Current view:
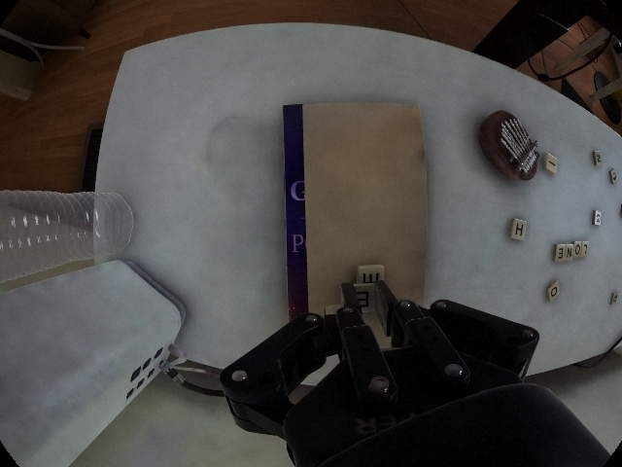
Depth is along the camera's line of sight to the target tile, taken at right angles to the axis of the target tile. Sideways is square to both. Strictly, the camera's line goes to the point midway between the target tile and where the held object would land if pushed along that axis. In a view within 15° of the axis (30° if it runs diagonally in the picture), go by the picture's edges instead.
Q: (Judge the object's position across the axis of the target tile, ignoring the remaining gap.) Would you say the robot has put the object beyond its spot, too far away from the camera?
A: Yes
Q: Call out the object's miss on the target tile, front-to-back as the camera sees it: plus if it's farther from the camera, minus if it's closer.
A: +6 mm
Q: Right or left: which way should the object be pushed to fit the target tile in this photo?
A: It should be pushed to the right.
